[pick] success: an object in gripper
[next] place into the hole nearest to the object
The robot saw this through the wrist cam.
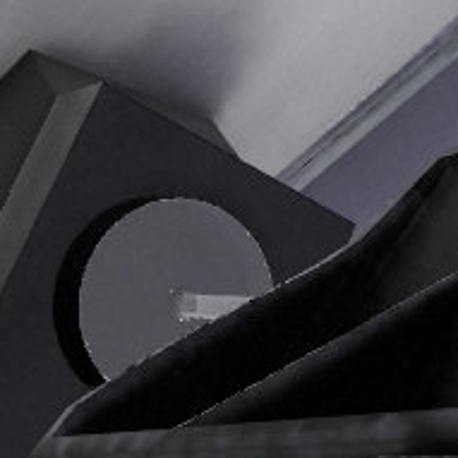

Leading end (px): [179, 303]
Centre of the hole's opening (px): [155, 301]
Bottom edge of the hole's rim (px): [131, 407]
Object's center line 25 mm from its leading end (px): [218, 307]
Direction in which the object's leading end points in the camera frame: [-0.43, 0.10, 0.90]
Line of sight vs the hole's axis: 22°
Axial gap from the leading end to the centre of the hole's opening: 0.38 cm
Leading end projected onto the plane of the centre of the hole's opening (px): [173, 302]
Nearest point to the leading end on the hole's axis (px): [161, 302]
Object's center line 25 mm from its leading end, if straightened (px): [218, 312]

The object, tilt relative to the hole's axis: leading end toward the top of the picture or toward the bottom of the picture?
Down

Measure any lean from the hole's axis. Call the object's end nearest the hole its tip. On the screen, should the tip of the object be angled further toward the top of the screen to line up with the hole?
Yes

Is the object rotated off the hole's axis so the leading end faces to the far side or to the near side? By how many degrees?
Far side, 1°

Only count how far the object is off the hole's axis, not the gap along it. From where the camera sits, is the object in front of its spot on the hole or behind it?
behind

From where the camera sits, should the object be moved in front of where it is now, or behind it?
in front
